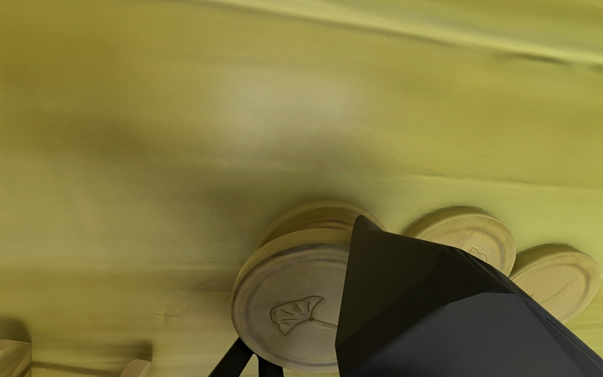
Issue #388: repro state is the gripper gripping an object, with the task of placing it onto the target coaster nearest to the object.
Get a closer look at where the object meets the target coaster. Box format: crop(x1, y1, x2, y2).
crop(210, 67, 520, 377)
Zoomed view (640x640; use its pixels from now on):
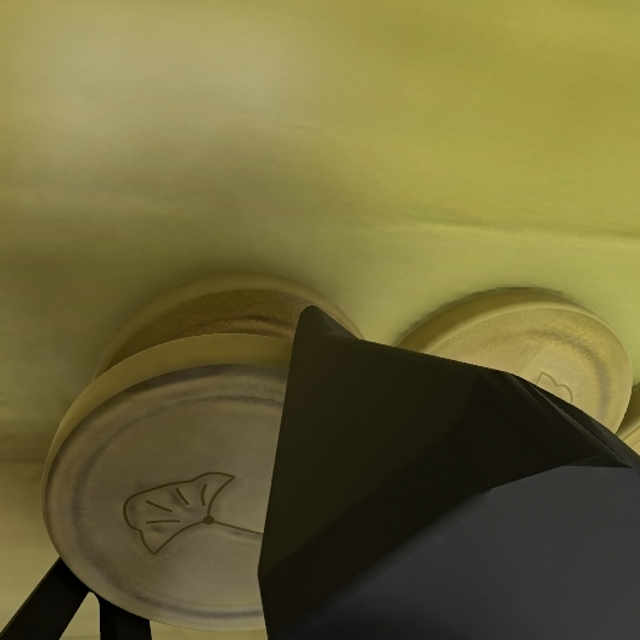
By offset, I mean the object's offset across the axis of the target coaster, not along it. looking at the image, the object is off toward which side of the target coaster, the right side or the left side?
the left side
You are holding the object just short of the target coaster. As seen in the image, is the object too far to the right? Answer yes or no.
No
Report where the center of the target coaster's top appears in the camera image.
(237, 417)
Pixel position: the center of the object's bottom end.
(225, 480)
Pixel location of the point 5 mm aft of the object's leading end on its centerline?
(227, 499)
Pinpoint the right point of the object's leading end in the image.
(402, 453)
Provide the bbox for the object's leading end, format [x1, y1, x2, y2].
[52, 330, 401, 593]
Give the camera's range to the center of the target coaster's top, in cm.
13.2 cm
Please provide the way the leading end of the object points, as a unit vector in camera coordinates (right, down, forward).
[0.01, -0.37, 0.93]
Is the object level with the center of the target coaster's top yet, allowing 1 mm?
No
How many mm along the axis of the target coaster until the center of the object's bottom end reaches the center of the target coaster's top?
20.0 mm
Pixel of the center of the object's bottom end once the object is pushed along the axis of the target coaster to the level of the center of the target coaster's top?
(213, 419)
